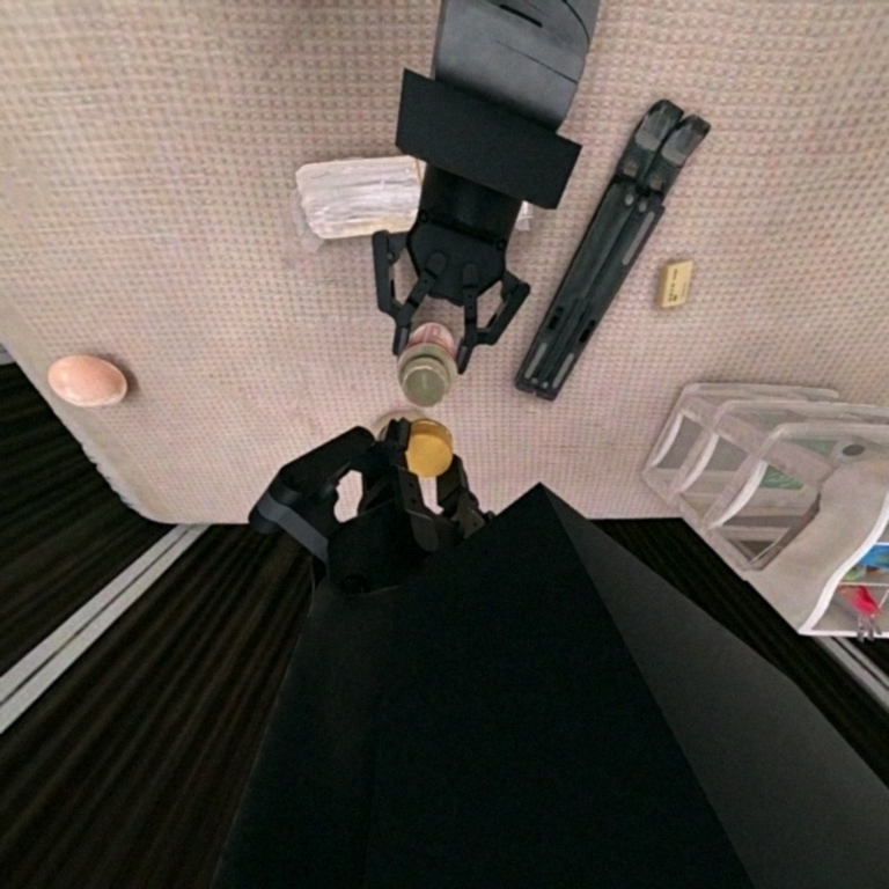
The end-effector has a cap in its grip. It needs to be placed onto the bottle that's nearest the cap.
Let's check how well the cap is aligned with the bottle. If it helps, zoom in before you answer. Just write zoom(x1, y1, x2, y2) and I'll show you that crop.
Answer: zoom(360, 330, 520, 490)
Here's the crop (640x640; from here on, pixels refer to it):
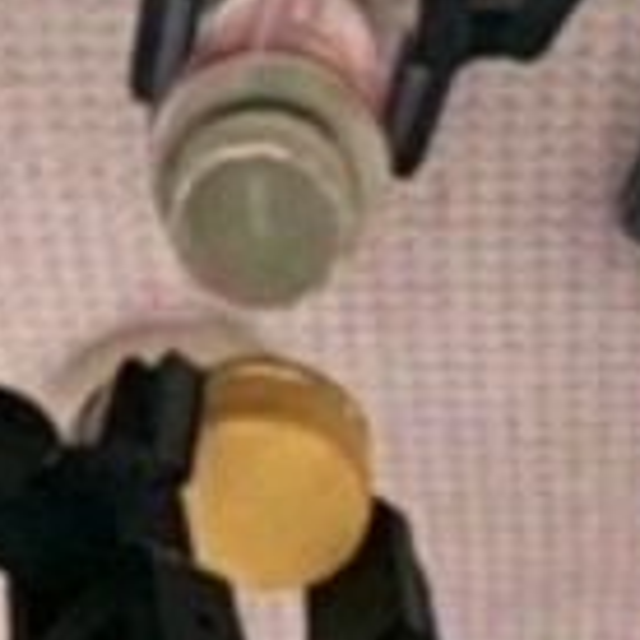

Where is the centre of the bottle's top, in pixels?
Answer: (257, 235)

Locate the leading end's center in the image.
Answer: (263, 450)

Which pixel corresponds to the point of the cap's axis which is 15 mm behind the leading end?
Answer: (256, 501)

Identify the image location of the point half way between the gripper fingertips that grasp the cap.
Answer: (257, 485)

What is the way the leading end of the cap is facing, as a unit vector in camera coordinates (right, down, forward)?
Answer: [0.03, -0.59, 0.80]

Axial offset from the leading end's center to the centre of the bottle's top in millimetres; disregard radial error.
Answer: Hard to tell at this size: probably 21 to 43 mm. A closer look would help.

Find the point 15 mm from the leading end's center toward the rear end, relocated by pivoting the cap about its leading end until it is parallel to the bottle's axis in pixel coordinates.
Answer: (258, 494)

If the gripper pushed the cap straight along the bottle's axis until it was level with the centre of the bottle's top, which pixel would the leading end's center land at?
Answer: (272, 380)

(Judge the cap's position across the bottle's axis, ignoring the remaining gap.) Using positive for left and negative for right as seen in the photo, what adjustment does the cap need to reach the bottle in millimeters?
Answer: +7.3 mm

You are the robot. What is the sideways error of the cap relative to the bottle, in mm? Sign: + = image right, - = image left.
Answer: +7.3 mm

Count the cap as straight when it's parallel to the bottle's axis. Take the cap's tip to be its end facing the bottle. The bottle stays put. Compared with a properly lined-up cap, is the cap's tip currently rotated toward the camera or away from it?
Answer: The tip is rotated 6° toward the camera.

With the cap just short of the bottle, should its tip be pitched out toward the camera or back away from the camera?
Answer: Back away from the camera

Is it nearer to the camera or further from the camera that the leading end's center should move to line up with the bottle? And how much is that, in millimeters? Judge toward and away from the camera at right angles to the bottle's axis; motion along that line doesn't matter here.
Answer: nearer, 30.0 mm

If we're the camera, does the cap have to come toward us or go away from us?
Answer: toward us
